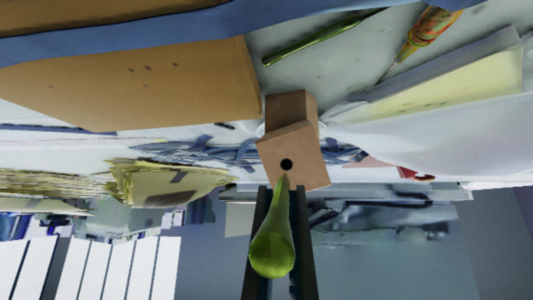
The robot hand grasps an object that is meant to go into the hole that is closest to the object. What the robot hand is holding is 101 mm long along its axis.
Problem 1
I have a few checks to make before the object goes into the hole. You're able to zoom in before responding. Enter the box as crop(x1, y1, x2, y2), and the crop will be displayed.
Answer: crop(240, 140, 340, 240)
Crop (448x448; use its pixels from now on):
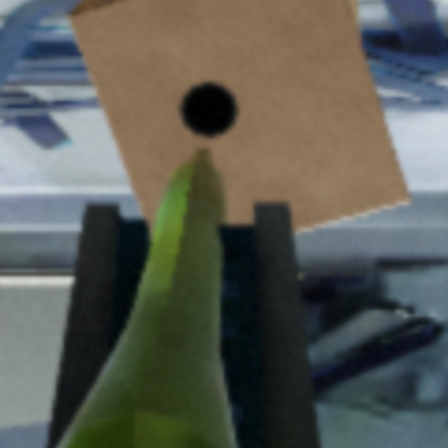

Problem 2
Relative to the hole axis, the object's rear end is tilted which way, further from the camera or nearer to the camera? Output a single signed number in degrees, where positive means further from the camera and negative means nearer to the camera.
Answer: -10

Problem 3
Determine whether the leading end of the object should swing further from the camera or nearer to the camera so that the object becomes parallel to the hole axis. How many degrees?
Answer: 10° nearer

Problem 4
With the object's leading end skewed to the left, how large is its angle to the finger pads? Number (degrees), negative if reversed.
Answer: 1
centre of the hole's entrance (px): [209, 110]
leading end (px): [202, 156]
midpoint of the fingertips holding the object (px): [190, 250]
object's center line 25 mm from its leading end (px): [196, 189]
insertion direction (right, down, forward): [0.13, -0.22, 0.97]
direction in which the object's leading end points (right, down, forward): [0.13, -0.05, 0.99]
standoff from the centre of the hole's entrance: 25.8 mm
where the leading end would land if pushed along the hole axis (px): [207, 110]
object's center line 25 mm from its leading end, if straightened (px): [195, 220]
